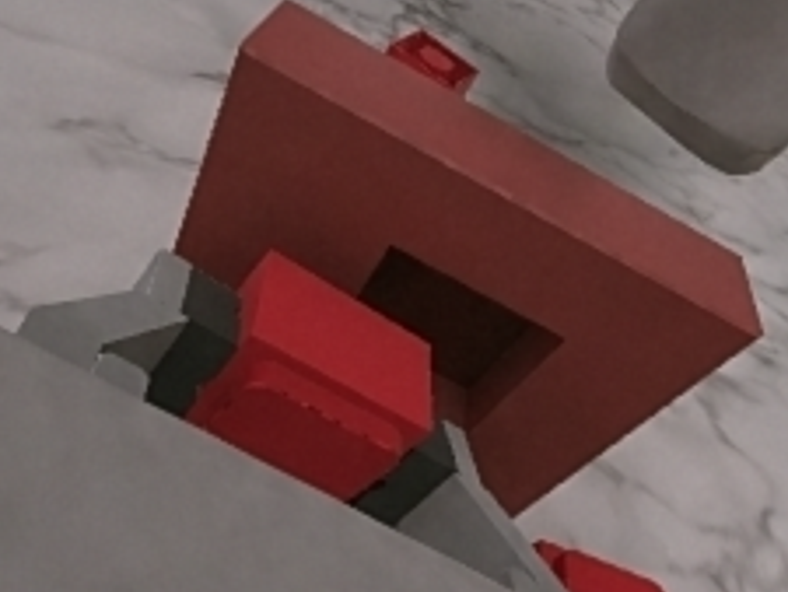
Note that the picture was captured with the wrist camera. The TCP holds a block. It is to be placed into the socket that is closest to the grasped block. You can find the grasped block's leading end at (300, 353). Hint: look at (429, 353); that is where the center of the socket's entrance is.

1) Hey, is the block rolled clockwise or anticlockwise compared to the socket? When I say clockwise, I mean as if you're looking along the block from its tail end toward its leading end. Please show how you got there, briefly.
Across its leading end, its midline runs from (221, 309) to (372, 392)
Matched to the socket, that would run from (214, 321) to (382, 382)
So it's rolled about 11° clockwise
So: Clockwise

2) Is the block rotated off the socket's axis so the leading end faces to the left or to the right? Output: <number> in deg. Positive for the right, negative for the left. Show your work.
Leading end at (300, 353)
20 mm back along its center line: (286, 443)
If it were straight, that would be at (263, 438)
The difference has a component of 23.2 px to the right
At about 6.47 px/mm, that's 23.2 / 6.47 = 3.6 mm
Its tail end leans asin(3.6 / 20) = 10° that way, so its leading end points to the left
So: -10

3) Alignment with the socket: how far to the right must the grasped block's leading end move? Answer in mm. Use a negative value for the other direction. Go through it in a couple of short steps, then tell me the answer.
Leading end at (300, 353), socket at (429, 353)
Gap along the axis ≈ 6.4 mm
Pushed straight in, it lands at (310, 329)
Its miss has a component of 119.9 px to the left
Scale that way ≈ 5.63 px/mm
Offset = 119.9 / 5.63 = 21.3 mm
So: 21.3

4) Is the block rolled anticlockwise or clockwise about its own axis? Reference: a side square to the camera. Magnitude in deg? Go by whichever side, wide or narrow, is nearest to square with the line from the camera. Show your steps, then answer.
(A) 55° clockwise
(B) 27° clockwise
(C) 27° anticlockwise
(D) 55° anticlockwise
Across its leading end, its midline runs from (221, 309) to (372, 392)
Square to the camera, that would run from (210, 339) to (390, 366)
So it's rolled about 27° clockwise
So: B

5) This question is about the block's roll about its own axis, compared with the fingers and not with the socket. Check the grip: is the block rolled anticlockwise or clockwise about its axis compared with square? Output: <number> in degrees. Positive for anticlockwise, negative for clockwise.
2

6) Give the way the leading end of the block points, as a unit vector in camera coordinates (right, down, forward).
[0.09, -0.71, 0.70]

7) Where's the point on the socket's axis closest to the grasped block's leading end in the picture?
(423, 378)
